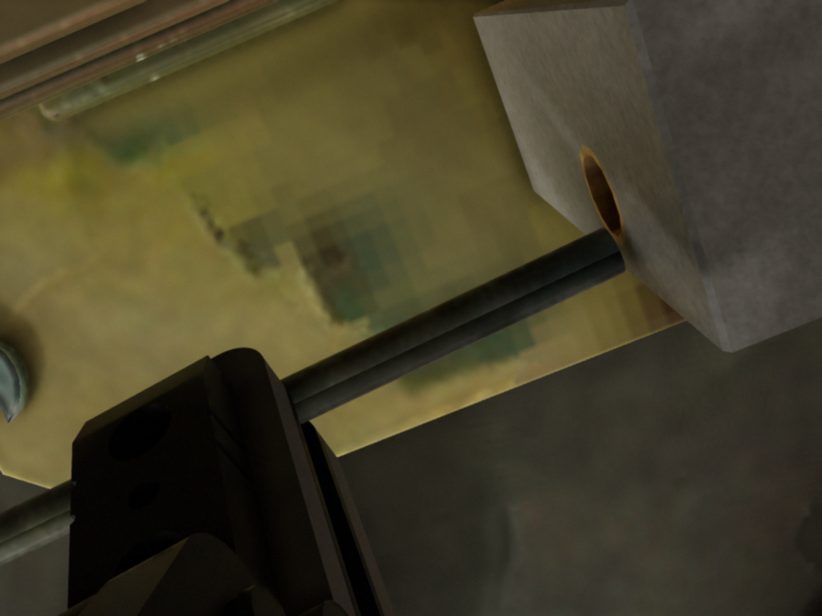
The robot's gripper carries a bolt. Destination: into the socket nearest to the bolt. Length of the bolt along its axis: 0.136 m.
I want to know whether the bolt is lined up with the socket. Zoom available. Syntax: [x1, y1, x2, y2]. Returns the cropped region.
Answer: [340, 20, 760, 440]
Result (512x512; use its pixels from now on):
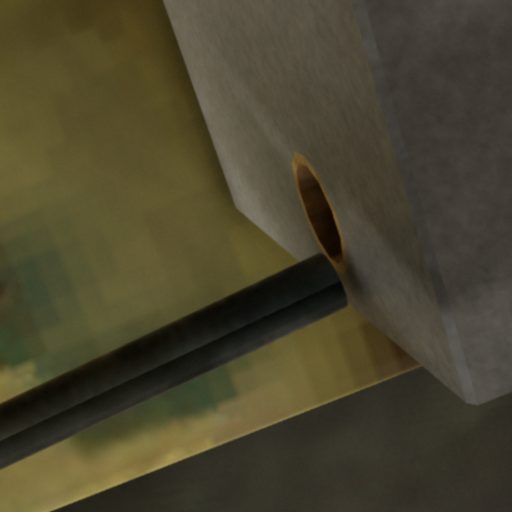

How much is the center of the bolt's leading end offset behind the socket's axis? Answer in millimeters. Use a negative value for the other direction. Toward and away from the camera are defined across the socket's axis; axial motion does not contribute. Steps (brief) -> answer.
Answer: Leading end at (333, 280), socket at (319, 213)
Gap along the axis ≈ 1.7 mm
Pushed straight in, it lands at (349, 273)
Its miss has a component of 5.7 px toward the viewer
Scale that way ≈ 2.35 px/mm
Offset = 5.7 / 2.35 = 2.4 mm
Answer: -2.4

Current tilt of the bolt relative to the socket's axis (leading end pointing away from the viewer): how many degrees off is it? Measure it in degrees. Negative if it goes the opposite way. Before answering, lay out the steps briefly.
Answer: Leading end at (333, 280)
30 mm back along its center line: (45, 416)
If it were straight, that would be at (38, 399)
The difference has a component of 0.3 px toward the viewer
At about 1.28 px/mm, that's 0.3 / 1.28 = 0.2 mm
Its rear end leans asin(0.2 / 30) = 0° that way
Answer: 0

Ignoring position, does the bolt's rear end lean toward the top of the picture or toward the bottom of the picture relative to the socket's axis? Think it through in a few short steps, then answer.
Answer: Leading end at (333, 280)
30 mm back along its center line: (45, 416)
If it were straight, that would be at (38, 399)
The difference has a component of 18.2 px toward the bottom of the picture
At about 10.47 px/mm, that's 18.2 / 10.47 = 1.7 mm
Its rear end leans asin(1.7 / 30) = 3° that way, so its leading end points toward the top of the picture
Answer: Down
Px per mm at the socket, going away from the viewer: 2.3
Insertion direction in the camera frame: [0.92, -0.38, -0.05]
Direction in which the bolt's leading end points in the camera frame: [0.90, -0.43, -0.04]
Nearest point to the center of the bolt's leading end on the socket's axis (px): (303, 220)
